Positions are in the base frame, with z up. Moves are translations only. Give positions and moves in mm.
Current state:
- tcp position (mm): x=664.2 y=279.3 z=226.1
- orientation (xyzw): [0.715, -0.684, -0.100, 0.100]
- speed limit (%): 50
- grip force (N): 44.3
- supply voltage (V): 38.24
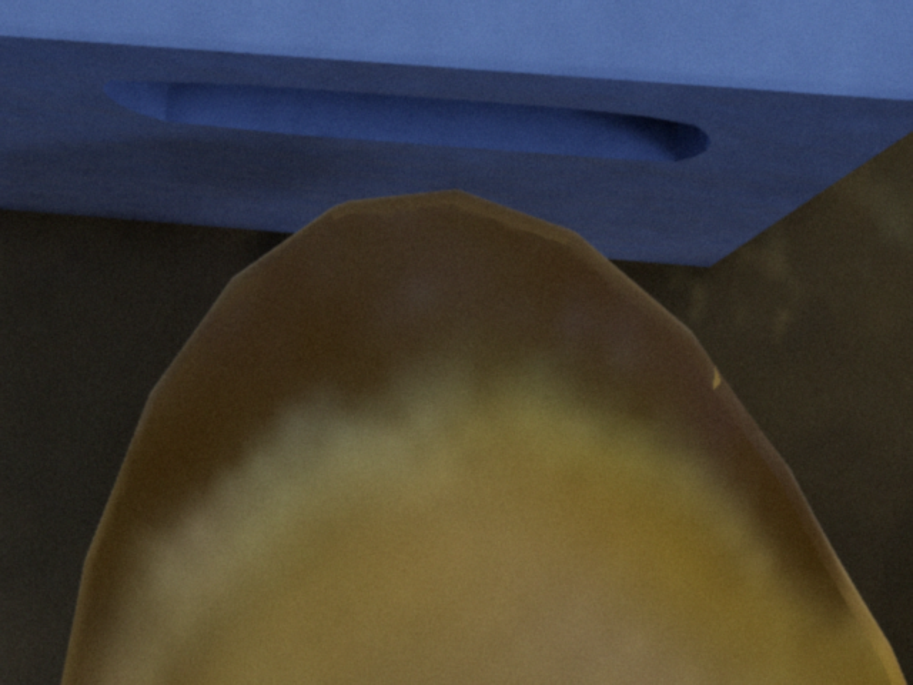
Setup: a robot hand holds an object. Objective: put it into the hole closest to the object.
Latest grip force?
44.3 N

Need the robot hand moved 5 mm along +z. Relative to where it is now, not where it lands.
x=0.0 y=0.0 z=5.0
